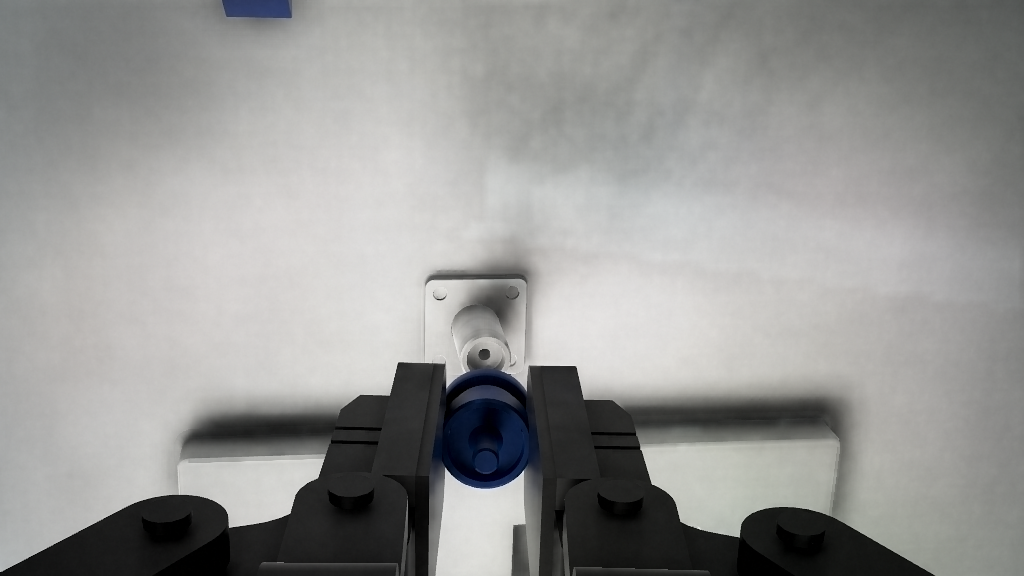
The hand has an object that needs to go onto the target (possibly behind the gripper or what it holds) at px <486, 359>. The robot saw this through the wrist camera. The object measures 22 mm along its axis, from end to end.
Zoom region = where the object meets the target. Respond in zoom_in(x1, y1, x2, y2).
zoom_in(350, 270, 640, 560)
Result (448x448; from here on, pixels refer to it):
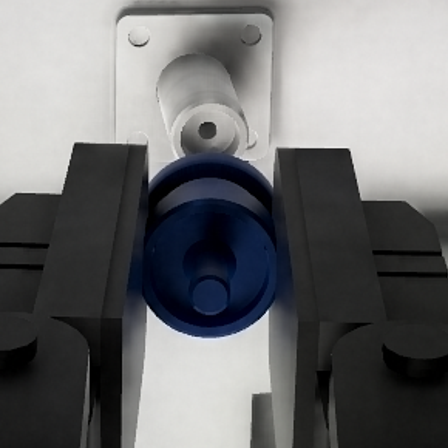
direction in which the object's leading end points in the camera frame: [-0.02, -0.19, 0.98]
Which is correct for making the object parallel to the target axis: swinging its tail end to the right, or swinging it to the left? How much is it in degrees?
right, 4°
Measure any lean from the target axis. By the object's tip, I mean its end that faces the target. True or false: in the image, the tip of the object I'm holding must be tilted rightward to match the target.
False
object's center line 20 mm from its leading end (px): (209, 289)
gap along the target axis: 13.8 mm
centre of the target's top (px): (210, 138)
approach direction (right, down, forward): [-0.14, -0.31, 0.94]
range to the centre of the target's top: 19.1 cm
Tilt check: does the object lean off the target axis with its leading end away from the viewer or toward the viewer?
away
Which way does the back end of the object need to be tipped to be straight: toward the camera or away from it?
The back end needs to be tipped away from the camera.
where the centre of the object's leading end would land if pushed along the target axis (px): (193, 167)
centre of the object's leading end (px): (209, 221)
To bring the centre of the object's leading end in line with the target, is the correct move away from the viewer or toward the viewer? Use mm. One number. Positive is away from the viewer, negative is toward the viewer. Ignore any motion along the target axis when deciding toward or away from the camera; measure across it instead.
-2.6
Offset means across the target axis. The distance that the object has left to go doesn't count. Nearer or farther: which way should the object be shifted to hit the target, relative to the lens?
Nearer
